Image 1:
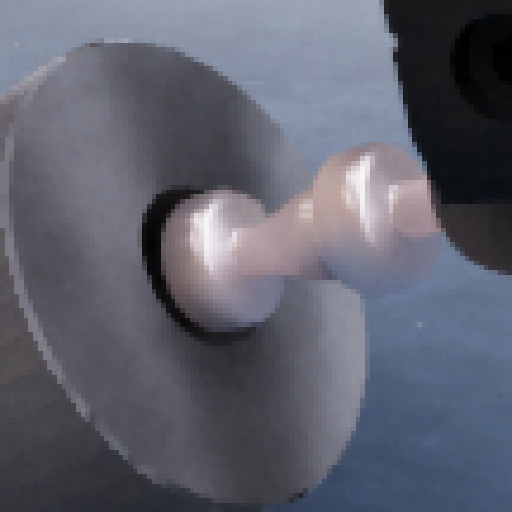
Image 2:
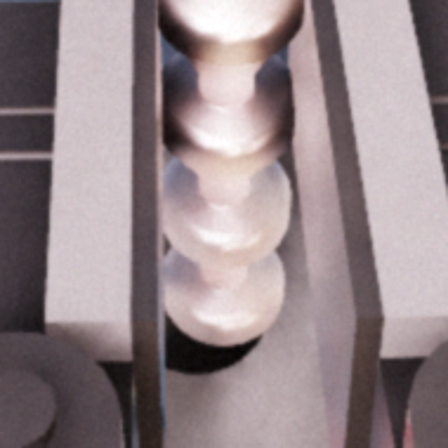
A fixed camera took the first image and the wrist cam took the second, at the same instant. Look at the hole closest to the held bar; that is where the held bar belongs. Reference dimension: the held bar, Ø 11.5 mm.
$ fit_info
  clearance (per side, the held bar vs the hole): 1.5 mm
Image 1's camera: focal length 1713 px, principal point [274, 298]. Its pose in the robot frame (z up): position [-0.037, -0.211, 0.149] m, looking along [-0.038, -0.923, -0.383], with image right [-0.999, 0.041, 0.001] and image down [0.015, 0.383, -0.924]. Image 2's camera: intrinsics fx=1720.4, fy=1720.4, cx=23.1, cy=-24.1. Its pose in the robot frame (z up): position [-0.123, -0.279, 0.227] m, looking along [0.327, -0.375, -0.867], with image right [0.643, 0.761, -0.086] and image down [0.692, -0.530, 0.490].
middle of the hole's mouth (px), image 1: [204, 266]
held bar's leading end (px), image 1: [205, 265]
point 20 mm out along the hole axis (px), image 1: [384, 177]
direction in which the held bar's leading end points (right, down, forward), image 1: [-0.75, 0.18, 0.64]
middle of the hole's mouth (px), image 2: [195, 300]
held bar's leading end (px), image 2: [222, 293]
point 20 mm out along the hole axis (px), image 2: [182, 230]
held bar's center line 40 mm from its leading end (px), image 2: [226, 61]
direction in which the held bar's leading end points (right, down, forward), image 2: [0.08, 0.59, 0.80]
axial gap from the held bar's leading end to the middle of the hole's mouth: 2 mm
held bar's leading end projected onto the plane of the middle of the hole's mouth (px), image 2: [223, 300]
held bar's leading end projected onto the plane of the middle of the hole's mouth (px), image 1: [186, 274]
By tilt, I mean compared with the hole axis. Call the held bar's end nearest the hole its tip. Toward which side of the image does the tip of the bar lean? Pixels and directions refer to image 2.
Left
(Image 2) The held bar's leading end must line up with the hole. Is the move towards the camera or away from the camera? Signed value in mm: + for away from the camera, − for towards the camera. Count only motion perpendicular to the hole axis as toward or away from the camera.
0
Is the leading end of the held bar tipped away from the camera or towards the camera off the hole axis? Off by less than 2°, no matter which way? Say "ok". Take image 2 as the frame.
towards
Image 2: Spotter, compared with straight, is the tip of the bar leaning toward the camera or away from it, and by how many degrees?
Toward the camera, 8°
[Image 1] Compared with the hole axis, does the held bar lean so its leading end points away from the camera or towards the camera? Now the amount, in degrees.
away, 3°
